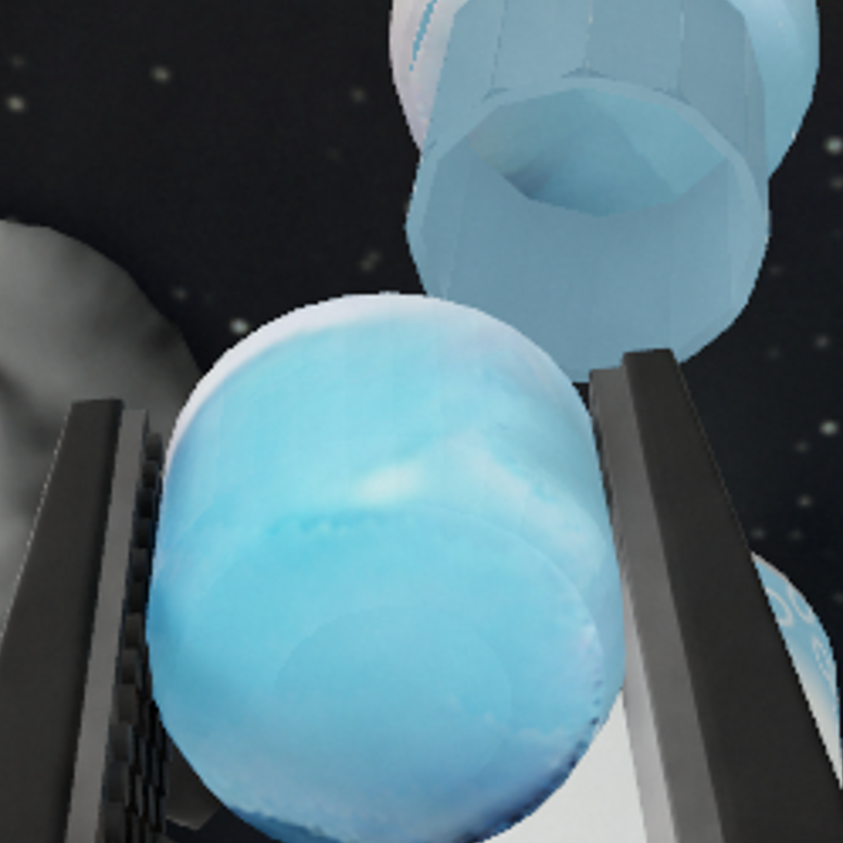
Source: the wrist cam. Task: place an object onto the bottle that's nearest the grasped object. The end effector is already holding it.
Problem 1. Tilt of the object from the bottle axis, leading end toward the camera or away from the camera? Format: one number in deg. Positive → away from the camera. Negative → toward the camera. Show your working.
Leading end at (385, 490)
30 mm back along its center line: (391, 689)
If it were straight, that would be at (337, 726)
The difference has a component of 40.1 px toward the camera
At about 9.69 px/mm, that's 40.1 / 9.69 = 4.1 mm
Its rear end leans asin(4.1 / 30) = 8° that way, so its leading end points away from the camera
Final answer: +8

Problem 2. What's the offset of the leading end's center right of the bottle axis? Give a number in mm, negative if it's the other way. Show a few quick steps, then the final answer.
Leading end at (385, 490), bottle at (585, 235)
Gap along the axis ≈ 15.9 mm
Pushed straight on, it lands at (405, 387)
Its miss has a component of 154.8 px left
Scale that way ≈ 10.83 px/mm
Offset = 154.8 / 10.83 = 14.3 mm
Final answer: -14.3

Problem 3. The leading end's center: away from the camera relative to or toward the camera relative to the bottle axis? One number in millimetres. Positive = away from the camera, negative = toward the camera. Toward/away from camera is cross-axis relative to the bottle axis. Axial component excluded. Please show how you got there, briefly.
Leading end at (385, 490), bottle at (585, 235)
Gap along the axis ≈ 15.9 mm
Pushed straight on, it lands at (405, 387)
Its miss has a component of 177.8 px away from the camera
Scale that way ≈ 9.05 px/mm
Offset = 177.8 / 9.05 = 19.6 mm
Final answer: +19.6

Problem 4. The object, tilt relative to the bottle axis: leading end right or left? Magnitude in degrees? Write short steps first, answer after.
Leading end at (385, 490)
30 mm back along its center line: (391, 689)
If it were straight, that would be at (337, 726)
The difference has a component of 48.0 px right
At about 12.99 px/mm, that's 48.0 / 12.99 = 3.7 mm
Its rear end leans asin(3.7 / 30) = 7° that way, so its leading end points left
Final answer: Left, 7°
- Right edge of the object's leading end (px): (599, 508)
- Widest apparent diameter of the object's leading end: 437 px
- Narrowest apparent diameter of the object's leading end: 376 px
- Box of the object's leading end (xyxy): [165, 294, 601, 672]
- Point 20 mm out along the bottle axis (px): (573, 359)
